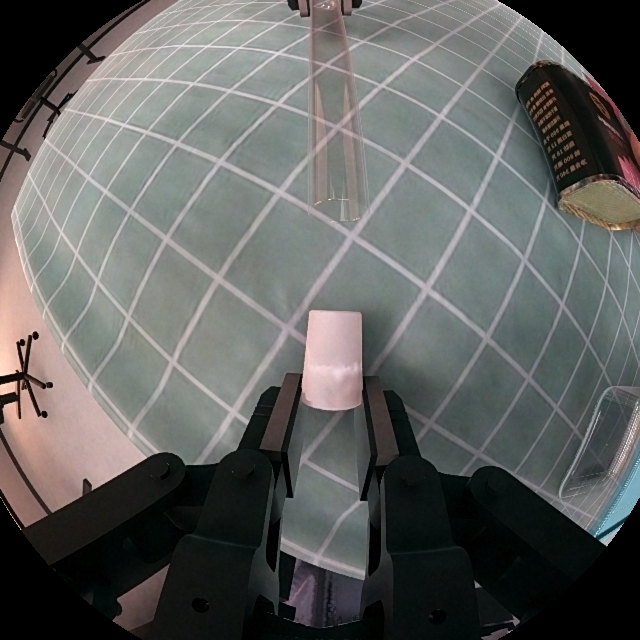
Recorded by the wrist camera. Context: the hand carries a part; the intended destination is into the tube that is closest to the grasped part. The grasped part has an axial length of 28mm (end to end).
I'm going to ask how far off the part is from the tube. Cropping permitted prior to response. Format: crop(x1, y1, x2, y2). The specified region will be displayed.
crop(170, 110, 470, 410)
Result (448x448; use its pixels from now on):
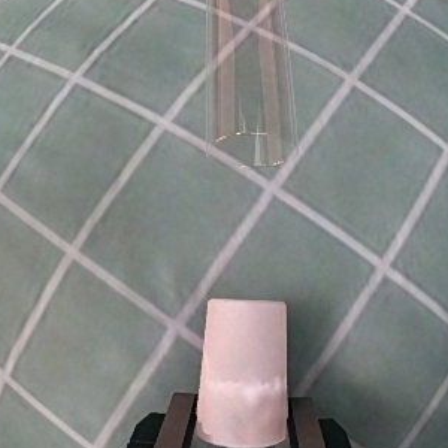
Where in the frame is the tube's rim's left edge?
(209, 155)
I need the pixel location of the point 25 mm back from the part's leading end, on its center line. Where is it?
(241, 419)
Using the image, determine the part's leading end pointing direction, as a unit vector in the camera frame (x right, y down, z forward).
[0.04, -1.00, -0.02]
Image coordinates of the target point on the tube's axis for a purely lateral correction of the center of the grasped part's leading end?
(256, 300)
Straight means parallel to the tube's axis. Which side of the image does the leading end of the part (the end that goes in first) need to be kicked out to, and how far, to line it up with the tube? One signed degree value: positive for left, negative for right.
3°
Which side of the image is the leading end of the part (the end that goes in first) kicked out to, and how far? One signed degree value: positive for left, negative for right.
-3°
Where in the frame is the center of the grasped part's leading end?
(247, 300)
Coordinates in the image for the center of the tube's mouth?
(252, 153)
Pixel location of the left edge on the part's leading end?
(208, 298)
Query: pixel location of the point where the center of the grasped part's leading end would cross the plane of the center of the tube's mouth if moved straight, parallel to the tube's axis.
(243, 154)
